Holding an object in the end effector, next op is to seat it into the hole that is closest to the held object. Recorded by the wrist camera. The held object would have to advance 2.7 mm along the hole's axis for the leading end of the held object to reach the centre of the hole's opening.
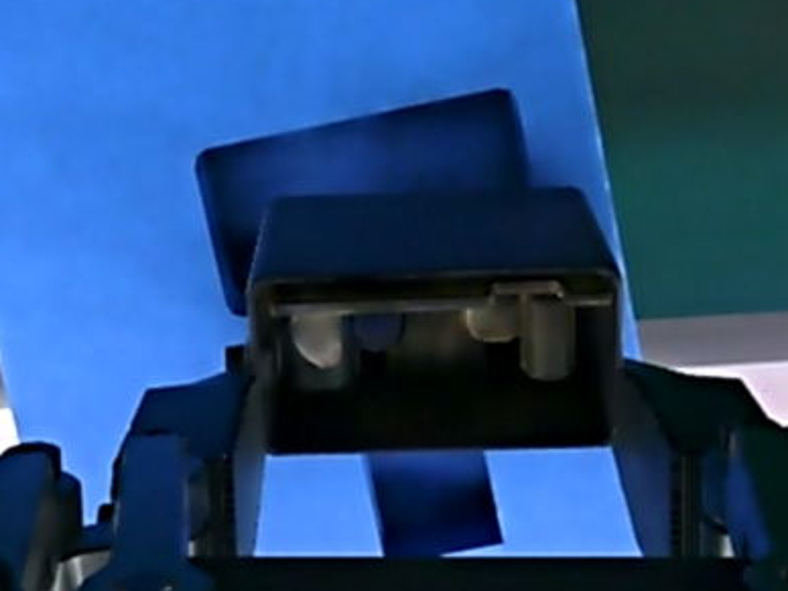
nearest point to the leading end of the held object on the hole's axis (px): (370, 207)
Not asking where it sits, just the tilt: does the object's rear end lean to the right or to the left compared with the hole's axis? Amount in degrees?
0.9° left
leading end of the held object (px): (427, 269)
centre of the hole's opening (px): (369, 204)
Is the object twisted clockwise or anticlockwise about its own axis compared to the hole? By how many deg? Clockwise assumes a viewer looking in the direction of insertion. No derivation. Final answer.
9.7° clockwise
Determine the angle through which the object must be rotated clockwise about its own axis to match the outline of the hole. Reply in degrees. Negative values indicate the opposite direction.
-9.7
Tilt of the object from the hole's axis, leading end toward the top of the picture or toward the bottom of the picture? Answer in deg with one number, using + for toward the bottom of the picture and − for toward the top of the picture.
-3.7
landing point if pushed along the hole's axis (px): (426, 265)
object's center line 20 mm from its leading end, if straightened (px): (434, 304)
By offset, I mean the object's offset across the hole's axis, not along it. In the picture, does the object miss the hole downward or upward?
It misses downward in the picture.
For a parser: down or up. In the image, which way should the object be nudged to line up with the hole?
up
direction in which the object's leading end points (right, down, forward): [0.03, -0.25, 0.97]
